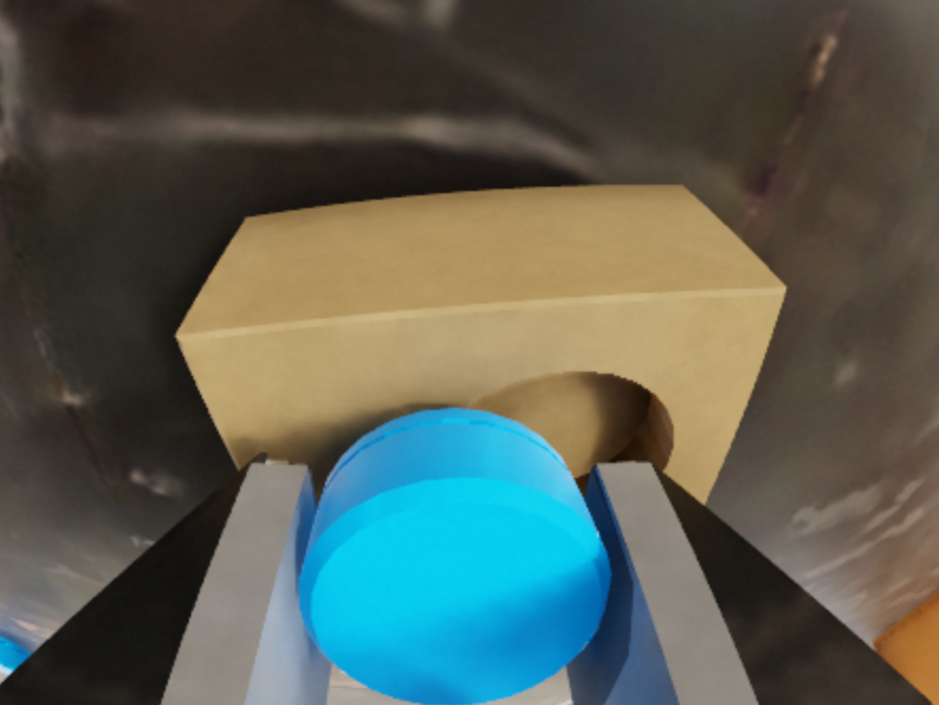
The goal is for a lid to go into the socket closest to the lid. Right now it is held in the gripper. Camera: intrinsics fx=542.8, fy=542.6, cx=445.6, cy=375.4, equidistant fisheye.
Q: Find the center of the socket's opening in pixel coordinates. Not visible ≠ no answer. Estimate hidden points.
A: (554, 468)
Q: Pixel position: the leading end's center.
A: (449, 526)
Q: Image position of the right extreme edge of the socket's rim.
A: (673, 447)
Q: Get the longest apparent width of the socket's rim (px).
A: 252
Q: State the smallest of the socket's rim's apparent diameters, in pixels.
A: 159
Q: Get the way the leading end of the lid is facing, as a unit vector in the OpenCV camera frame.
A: [-0.04, -0.33, 0.94]
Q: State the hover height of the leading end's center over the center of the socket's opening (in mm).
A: 7.2
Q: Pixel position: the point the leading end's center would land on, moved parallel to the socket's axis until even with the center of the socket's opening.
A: (446, 478)
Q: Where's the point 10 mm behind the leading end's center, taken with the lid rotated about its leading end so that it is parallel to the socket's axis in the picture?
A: (454, 604)
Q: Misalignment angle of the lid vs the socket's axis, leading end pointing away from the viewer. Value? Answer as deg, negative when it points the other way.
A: +21
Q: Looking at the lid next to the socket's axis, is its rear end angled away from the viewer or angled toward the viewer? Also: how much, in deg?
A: 21° toward
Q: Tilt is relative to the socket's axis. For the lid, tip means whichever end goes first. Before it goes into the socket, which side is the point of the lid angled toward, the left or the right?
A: It's angled toward the left.
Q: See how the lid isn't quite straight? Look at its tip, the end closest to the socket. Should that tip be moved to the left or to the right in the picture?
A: Right
